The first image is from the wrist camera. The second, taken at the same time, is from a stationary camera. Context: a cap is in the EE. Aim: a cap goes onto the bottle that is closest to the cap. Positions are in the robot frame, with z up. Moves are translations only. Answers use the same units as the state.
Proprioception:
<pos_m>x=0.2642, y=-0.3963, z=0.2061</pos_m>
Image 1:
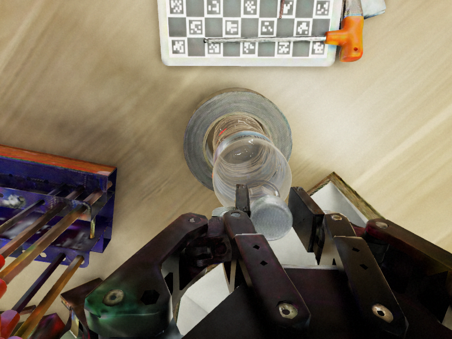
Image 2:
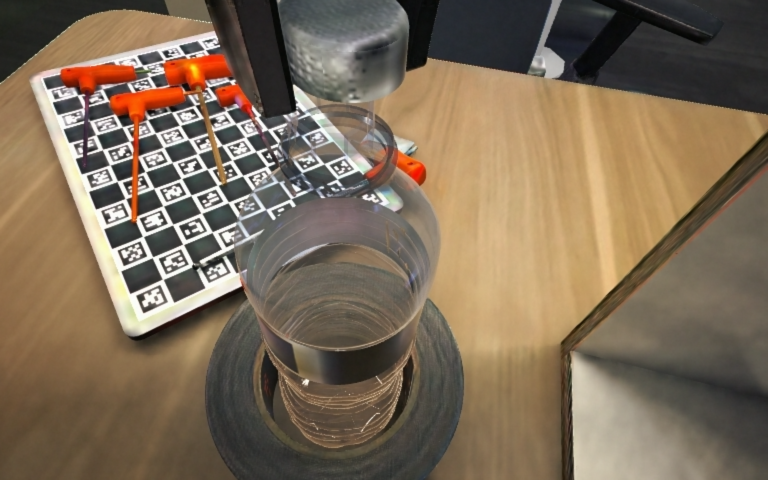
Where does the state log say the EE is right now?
x=0.2642, y=-0.3963, z=0.2061

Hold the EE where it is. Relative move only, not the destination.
x=0.0000, y=0.0000, z=0.0000

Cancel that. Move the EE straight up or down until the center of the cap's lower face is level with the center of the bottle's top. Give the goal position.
x=0.2642, y=-0.3963, z=0.1959
